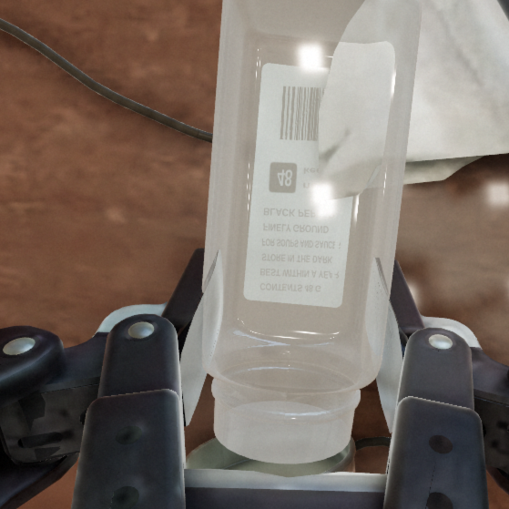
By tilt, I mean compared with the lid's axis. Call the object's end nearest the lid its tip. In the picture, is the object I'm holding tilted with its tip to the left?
Yes
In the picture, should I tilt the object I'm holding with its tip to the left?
No
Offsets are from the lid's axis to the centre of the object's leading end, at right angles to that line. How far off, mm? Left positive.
-4 mm
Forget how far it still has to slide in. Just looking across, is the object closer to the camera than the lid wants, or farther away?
farther away
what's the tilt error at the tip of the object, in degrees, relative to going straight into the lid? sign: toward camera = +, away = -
-7°
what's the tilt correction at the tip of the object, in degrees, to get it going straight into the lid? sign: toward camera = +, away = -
+7°
